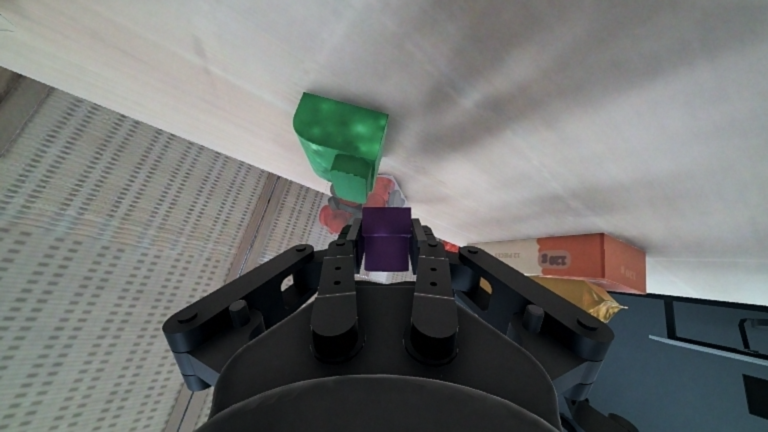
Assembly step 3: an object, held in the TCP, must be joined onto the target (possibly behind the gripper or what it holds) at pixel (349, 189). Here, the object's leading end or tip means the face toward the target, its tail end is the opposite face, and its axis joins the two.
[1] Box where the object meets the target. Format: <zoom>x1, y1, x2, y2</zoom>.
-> <zoom>260, 120, 490, 350</zoom>
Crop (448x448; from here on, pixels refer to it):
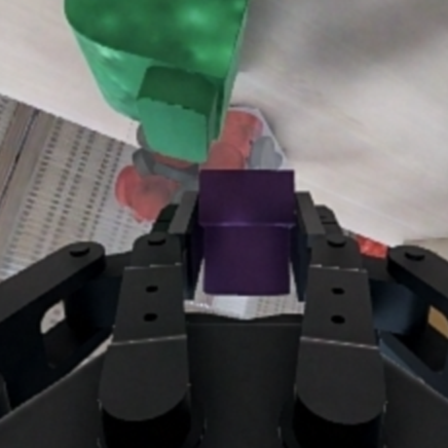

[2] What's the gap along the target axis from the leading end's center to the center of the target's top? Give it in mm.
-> 14 mm

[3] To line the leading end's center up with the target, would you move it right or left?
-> Left

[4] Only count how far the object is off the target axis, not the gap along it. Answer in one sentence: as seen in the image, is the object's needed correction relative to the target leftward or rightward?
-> Its needed correction is leftward.

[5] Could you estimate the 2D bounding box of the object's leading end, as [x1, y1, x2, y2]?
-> [199, 169, 295, 198]

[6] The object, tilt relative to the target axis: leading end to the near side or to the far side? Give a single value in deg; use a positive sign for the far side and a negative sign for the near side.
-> -5

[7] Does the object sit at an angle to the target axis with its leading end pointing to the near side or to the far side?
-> Near side

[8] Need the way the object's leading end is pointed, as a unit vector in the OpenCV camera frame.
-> [0.01, -0.99, 0.17]

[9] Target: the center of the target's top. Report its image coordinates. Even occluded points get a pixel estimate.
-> (174, 135)

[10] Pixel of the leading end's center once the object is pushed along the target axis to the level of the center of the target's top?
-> (255, 152)

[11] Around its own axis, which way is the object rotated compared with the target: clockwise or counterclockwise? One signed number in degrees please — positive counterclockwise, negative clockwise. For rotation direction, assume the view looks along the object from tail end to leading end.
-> 5

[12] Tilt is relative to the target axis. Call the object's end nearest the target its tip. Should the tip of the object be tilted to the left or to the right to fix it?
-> The tip should be tilted to the right.

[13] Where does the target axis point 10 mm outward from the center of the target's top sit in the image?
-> (168, 158)

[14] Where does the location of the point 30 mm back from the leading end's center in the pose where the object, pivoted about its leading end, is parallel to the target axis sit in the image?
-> (228, 262)

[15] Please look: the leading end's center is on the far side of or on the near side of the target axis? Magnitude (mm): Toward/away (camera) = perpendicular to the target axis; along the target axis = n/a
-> Can't tell exactly from this view: somewhere between 12 mm to the near side and 2 mm to the near side. A closer look or another angle would help.

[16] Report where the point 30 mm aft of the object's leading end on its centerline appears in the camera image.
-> (246, 265)
